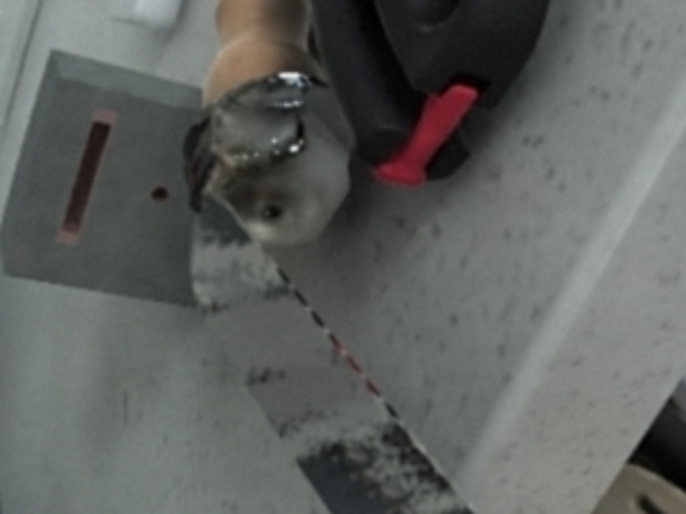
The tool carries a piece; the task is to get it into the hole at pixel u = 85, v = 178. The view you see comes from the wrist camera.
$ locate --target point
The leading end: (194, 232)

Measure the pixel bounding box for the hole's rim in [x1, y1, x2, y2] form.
[60, 120, 112, 234]

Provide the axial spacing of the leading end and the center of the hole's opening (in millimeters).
59.5 mm

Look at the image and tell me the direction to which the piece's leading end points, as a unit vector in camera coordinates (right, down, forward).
[-0.56, -0.53, 0.63]

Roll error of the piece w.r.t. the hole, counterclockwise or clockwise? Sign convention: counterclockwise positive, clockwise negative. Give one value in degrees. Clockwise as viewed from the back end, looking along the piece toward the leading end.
12

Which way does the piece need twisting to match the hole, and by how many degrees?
Clockwise, 12°

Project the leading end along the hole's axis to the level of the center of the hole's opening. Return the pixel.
(144, 138)

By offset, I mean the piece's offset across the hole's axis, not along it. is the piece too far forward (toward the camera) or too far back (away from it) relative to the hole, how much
too far forward, 3.6 mm

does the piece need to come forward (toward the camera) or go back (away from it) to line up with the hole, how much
back, 3.6 mm

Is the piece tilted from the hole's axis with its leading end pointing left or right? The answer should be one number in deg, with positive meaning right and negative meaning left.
-4

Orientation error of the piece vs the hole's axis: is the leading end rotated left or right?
left

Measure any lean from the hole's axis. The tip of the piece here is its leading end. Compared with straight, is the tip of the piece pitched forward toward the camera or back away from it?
The tip is pitched forward toward the camera.

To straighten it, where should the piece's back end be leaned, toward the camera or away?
It should be leaned toward the camera.

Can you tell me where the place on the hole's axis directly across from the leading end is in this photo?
(122, 283)
